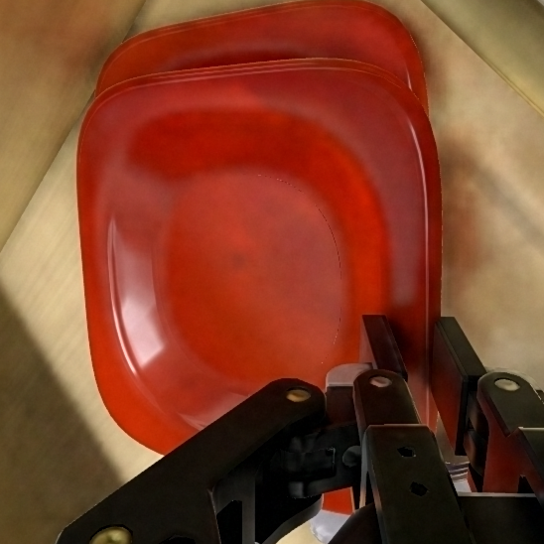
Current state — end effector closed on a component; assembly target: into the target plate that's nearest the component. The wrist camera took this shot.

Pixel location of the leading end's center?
[247, 278]

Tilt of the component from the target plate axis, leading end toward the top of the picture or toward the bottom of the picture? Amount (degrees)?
1° up

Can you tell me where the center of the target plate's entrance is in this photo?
[230, 219]

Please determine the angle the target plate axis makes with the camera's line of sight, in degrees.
38

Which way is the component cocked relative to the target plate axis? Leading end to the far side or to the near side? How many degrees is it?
0°

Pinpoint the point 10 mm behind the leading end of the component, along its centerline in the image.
[231, 284]

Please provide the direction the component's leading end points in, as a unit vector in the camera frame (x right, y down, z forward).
[0.49, -0.14, 0.86]

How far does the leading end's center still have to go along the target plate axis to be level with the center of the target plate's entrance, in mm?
10 mm

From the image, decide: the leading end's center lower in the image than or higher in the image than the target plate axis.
Lower

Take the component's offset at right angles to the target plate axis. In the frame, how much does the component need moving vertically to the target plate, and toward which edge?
24 mm, toward the top edge

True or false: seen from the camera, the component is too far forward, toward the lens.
True

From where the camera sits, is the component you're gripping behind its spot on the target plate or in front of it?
In front

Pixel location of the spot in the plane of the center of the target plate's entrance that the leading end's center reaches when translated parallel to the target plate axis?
[262, 273]

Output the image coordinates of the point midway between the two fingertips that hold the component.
[405, 345]

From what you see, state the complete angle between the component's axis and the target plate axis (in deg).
1
